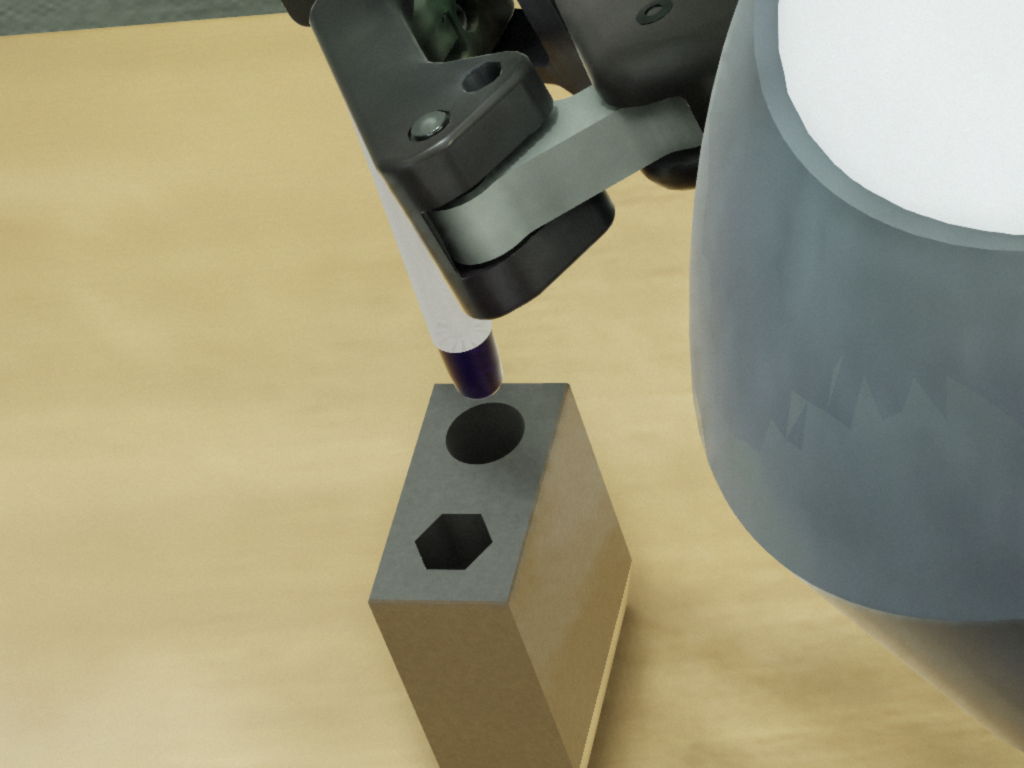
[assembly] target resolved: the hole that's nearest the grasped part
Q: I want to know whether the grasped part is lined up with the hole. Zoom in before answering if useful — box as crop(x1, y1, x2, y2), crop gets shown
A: crop(360, 190, 680, 510)
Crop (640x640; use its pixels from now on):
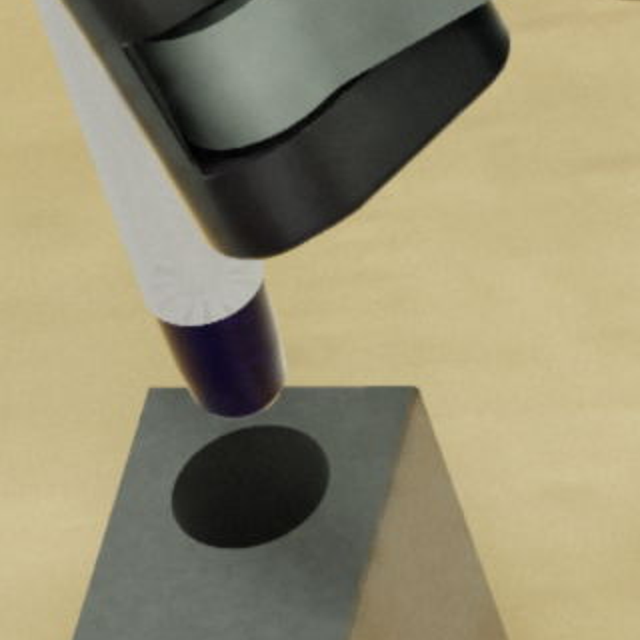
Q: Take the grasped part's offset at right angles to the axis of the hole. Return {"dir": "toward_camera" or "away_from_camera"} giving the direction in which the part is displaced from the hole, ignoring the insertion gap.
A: {"dir": "toward_camera"}
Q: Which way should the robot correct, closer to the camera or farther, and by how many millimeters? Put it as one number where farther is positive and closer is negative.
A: +1.9 mm
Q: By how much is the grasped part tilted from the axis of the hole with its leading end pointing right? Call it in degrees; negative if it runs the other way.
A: -1
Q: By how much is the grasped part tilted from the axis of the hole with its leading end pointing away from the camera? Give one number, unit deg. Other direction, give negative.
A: 0
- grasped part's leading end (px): x=244, y=396
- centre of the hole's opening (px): x=250, y=486
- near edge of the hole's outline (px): x=271, y=541
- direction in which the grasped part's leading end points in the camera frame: [0.23, 0.68, 0.70]
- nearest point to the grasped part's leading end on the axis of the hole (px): x=213, y=391
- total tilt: 1 deg
